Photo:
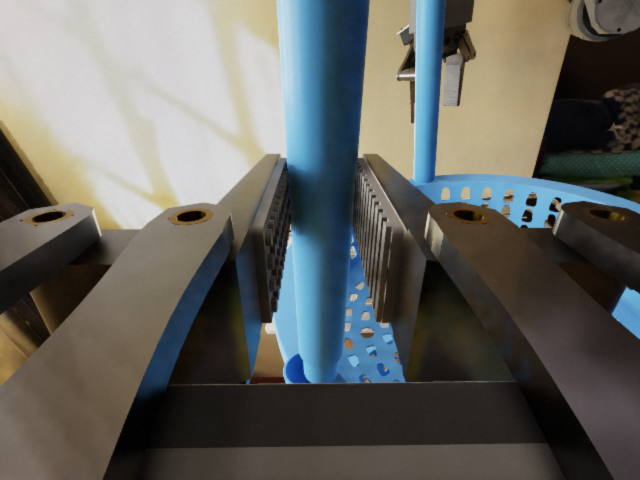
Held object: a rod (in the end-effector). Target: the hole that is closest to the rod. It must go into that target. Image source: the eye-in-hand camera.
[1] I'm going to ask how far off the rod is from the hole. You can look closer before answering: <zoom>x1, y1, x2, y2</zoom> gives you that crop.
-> <zoom>250, 270, 390, 410</zoom>
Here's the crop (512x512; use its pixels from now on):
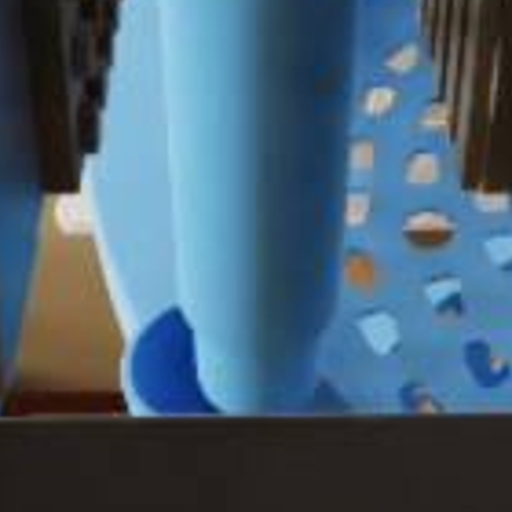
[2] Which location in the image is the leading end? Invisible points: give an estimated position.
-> [258, 366]
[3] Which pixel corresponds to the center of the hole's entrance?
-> [197, 358]
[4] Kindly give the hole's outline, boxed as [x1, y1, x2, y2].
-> [131, 301, 264, 420]
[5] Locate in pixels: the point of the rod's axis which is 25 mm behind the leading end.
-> [259, 254]
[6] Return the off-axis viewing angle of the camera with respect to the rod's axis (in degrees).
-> 32.0 degrees
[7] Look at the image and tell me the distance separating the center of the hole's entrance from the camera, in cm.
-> 18.4 cm
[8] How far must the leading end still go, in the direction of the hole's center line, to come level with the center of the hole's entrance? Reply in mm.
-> 3.3 mm
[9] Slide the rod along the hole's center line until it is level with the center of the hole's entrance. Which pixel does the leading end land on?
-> [262, 380]
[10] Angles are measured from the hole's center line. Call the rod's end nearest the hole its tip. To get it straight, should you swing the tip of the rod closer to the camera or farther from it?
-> closer
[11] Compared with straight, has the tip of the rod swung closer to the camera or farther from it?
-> farther
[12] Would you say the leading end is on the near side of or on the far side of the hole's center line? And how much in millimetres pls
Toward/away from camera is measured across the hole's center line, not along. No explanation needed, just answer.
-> Near side, 6.7 mm
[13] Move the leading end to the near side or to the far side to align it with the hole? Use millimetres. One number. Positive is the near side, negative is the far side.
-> -6.7
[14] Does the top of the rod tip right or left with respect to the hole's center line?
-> Right
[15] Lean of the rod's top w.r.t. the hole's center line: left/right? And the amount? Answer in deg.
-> Right, 7.5 degrees
